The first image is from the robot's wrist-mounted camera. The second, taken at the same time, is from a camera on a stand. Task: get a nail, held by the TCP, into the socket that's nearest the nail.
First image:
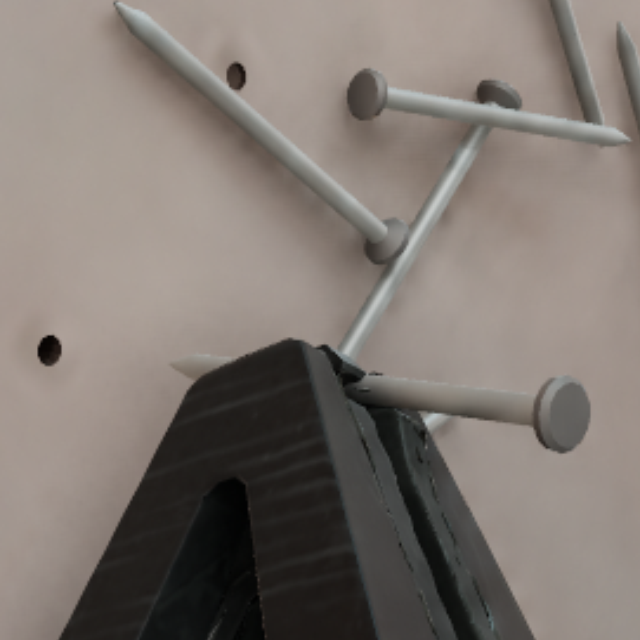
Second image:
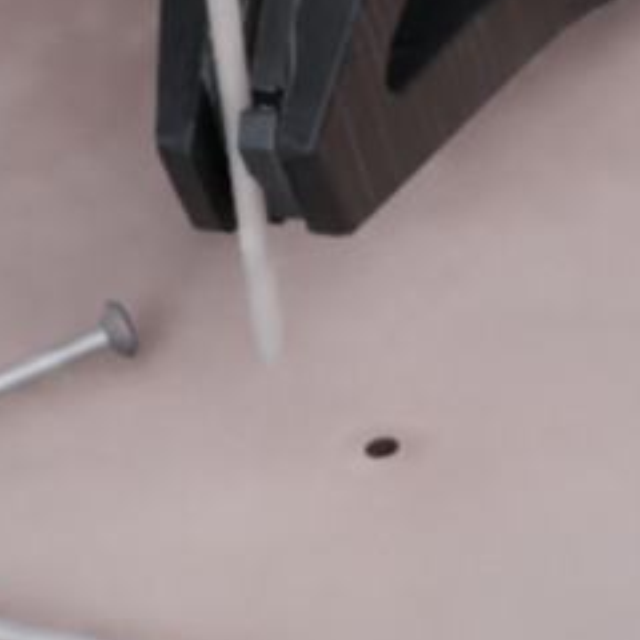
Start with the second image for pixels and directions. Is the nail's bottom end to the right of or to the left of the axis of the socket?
Left

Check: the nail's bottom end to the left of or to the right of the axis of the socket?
Left

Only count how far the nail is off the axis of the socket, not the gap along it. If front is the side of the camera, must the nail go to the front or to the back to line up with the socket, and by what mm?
To the front, 1 mm.

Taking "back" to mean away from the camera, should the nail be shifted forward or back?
forward

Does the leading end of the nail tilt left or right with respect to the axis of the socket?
Left
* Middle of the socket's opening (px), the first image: (49, 350)
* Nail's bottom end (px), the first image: (170, 363)
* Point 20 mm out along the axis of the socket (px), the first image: (233, 372)
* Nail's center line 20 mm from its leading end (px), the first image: (353, 387)
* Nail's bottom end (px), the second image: (273, 377)
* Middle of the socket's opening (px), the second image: (381, 448)
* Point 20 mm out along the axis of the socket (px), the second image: (329, 205)
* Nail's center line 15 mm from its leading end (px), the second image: (248, 189)
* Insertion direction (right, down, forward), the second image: [0.20, 0.85, 0.48]
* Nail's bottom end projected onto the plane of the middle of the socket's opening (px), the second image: (293, 459)
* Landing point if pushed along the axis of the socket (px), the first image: (110, 356)

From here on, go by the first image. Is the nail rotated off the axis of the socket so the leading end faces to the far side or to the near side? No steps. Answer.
Far side

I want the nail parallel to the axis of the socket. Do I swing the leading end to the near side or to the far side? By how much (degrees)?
Near side, 5 deg
